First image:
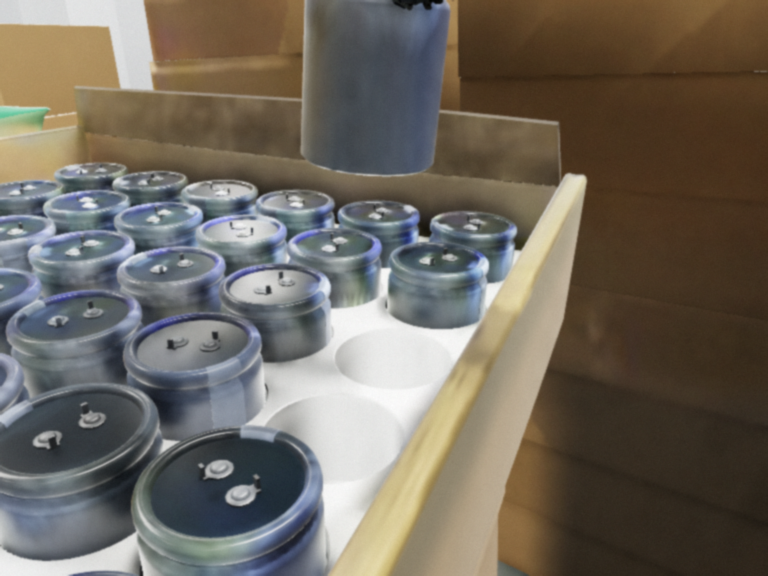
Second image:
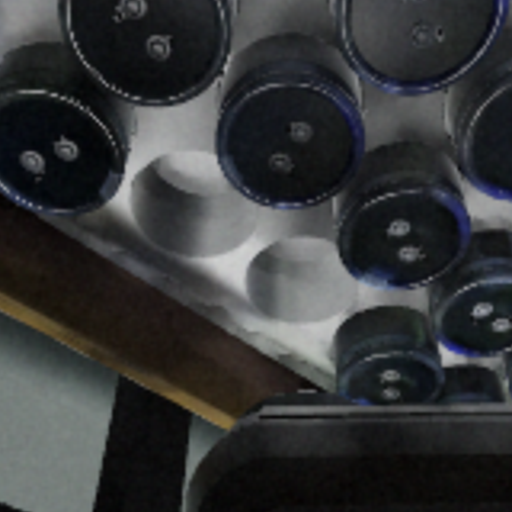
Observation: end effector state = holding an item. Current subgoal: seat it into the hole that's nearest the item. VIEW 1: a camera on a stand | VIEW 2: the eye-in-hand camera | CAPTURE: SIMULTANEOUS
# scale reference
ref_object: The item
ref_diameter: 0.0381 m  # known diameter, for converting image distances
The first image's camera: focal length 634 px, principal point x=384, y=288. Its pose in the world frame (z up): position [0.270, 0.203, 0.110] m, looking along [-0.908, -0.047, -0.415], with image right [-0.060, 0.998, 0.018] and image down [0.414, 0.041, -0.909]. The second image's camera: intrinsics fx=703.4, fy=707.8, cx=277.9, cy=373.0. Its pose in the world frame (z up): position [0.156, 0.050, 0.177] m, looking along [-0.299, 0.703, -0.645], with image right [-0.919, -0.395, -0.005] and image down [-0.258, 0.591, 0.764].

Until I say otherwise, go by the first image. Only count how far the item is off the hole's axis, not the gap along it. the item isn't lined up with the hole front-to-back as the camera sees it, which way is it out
forward, toward the camera
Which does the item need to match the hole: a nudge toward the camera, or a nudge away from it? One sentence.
It needs a nudge away from the camera.
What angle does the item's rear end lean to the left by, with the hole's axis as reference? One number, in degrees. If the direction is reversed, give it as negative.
-4
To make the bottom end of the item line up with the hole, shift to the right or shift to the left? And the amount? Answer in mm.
9.1 mm right
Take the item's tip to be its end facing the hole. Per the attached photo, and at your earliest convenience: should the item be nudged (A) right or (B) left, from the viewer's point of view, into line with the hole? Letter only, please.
A
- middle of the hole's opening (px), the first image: x=392, y=356
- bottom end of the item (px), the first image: x=367, y=160
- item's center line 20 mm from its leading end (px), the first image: x=372, y=88
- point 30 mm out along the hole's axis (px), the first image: x=395, y=274
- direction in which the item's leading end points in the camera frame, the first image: [-0.08, 0.91, 0.40]
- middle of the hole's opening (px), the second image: x=302, y=283
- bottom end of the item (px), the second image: x=306, y=429
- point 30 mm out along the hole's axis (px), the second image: x=304, y=349
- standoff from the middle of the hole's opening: 67.4 mm
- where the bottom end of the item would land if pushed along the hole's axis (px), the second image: x=302, y=261
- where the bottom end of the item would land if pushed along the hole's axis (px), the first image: x=365, y=361
